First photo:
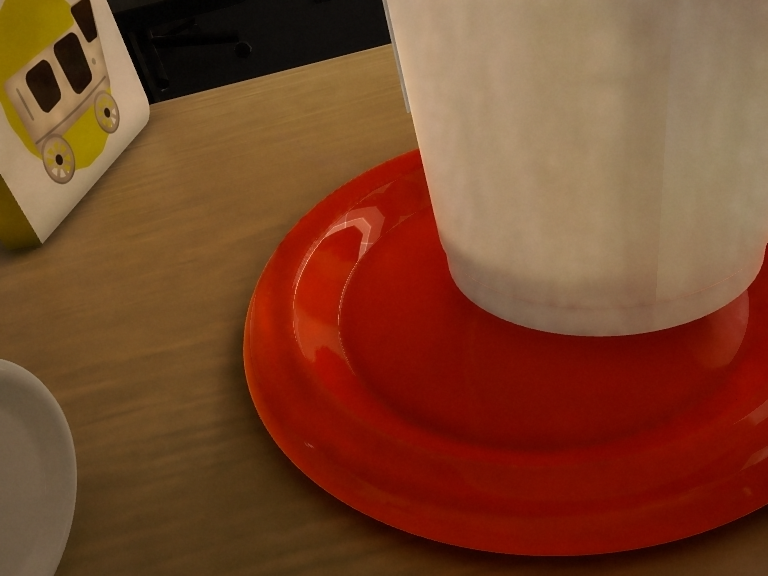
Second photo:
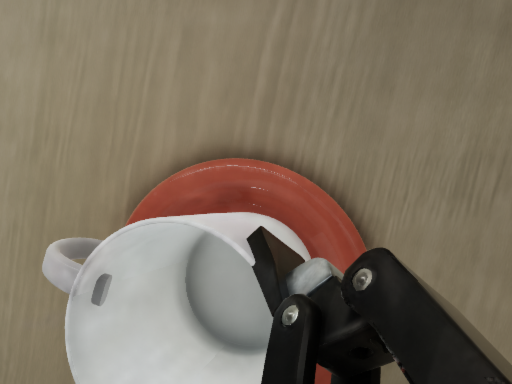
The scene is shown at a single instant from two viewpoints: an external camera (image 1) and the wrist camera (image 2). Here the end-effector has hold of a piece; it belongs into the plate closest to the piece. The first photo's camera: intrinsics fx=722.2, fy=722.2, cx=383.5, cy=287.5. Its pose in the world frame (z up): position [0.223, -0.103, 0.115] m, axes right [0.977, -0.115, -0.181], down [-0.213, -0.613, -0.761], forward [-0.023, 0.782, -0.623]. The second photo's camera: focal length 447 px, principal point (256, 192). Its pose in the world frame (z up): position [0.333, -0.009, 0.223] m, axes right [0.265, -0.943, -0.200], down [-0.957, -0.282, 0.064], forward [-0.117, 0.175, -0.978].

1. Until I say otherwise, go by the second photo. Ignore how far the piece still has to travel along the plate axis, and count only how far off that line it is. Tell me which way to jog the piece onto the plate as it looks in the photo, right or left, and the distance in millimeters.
Left, 9.6 millimeters
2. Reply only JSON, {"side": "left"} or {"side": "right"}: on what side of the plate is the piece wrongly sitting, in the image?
{"side": "right"}
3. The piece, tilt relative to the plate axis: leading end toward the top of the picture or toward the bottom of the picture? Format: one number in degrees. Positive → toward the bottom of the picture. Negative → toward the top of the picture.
+2
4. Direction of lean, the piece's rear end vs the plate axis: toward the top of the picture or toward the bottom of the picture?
up
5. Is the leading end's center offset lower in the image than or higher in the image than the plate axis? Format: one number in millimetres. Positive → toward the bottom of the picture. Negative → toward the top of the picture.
-10.9
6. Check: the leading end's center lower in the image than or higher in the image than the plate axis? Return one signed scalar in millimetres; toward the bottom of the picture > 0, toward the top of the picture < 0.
-10.9
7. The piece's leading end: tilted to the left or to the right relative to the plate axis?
right
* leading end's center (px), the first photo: (596, 243)
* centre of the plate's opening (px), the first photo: (530, 259)
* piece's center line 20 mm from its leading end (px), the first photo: (595, 159)
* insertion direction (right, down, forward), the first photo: [0.18, 0.76, 0.62]
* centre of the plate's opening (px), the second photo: (232, 297)
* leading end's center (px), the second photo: (249, 280)
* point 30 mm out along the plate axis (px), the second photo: (215, 318)
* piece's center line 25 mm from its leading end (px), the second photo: (233, 292)
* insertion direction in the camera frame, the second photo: [0.20, -0.06, 0.98]
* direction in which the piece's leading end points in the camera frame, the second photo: [0.27, -0.03, 0.96]
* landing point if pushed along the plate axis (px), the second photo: (251, 277)
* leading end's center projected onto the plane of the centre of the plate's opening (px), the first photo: (596, 263)
